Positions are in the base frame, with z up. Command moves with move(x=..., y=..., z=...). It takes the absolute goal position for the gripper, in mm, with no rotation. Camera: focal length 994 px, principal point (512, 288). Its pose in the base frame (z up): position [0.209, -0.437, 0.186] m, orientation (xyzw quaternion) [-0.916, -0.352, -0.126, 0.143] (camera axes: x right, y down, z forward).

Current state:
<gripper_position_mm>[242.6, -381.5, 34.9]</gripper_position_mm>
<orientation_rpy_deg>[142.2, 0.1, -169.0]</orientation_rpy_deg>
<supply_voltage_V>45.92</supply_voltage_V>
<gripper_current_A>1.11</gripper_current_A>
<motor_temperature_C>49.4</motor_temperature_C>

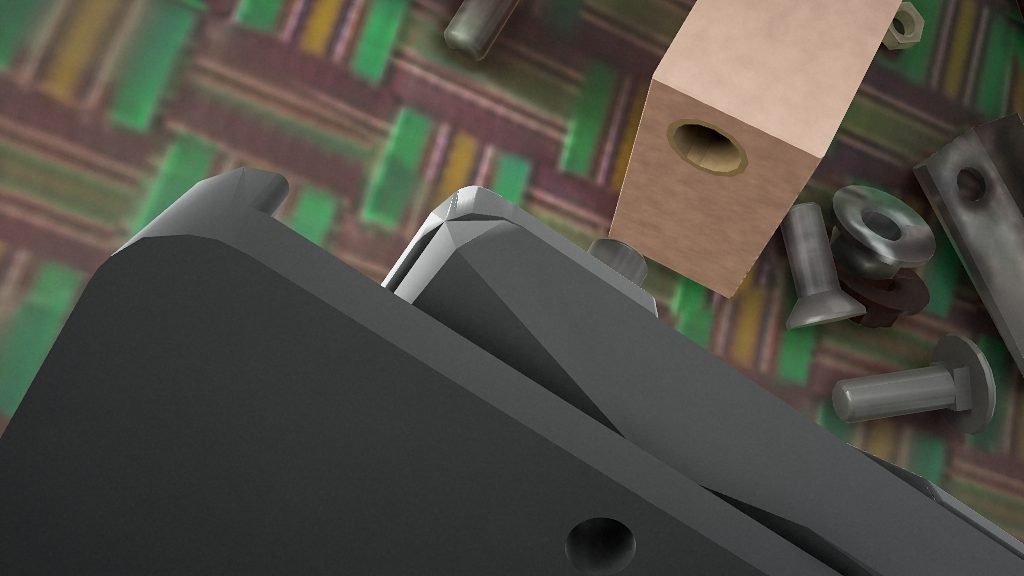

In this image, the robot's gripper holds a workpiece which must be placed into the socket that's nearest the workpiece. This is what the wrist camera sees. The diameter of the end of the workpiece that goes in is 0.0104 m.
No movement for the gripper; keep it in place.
move(x=242.6, y=-381.5, z=34.9)
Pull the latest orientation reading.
[142.2, 0.1, -169.0]
